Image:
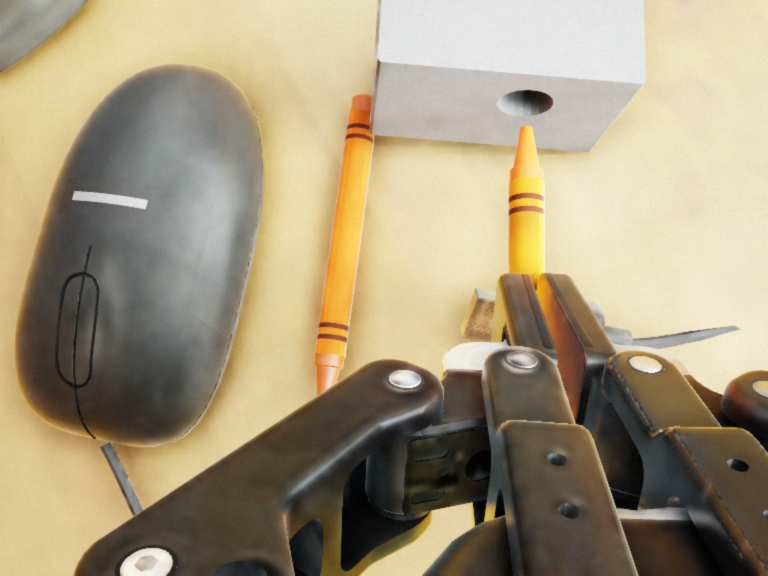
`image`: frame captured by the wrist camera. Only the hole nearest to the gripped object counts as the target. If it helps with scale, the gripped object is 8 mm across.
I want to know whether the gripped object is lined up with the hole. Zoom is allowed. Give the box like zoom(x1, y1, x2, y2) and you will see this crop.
zoom(410, 50, 620, 260)
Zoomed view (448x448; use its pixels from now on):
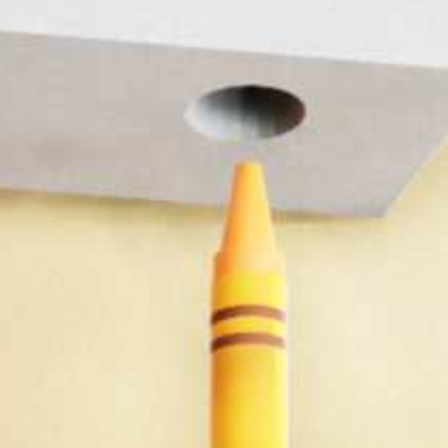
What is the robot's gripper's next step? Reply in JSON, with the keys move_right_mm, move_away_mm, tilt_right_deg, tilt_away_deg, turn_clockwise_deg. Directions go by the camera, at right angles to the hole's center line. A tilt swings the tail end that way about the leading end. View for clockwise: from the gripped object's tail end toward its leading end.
{"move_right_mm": -0.3, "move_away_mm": -1.6, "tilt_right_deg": -1, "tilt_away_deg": -1, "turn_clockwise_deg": 0}
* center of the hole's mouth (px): (245, 114)
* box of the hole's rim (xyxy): [185, 85, 305, 141]
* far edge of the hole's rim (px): (245, 141)
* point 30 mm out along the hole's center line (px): (242, 377)
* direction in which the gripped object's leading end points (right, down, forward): [0.04, -0.97, 0.23]
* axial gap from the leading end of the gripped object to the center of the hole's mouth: 5.1 mm
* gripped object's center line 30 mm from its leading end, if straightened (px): (244, 428)
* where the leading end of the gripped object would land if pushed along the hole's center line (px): (248, 120)
